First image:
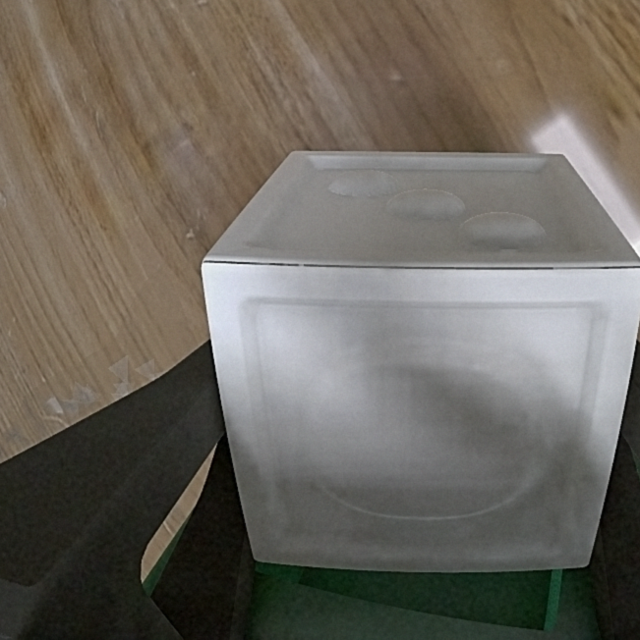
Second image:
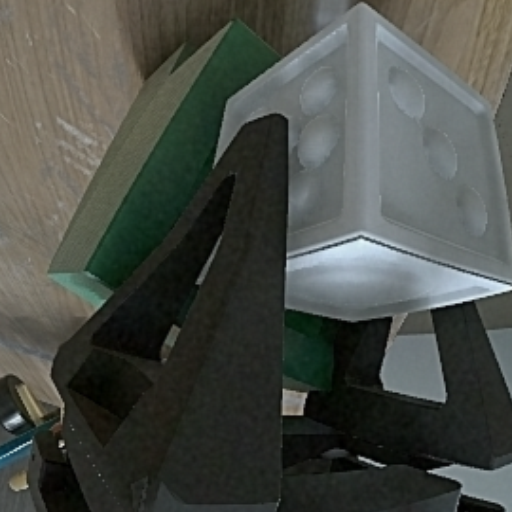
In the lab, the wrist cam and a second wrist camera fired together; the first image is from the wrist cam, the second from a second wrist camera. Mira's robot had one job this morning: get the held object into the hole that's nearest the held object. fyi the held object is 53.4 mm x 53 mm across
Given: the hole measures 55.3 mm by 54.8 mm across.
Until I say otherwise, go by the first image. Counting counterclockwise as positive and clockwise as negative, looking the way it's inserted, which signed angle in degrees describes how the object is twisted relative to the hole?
13°

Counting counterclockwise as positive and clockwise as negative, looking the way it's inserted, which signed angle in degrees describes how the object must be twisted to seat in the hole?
-13°

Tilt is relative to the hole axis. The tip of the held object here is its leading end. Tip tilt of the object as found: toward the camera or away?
As found, the tip is tilted 5° toward the camera.
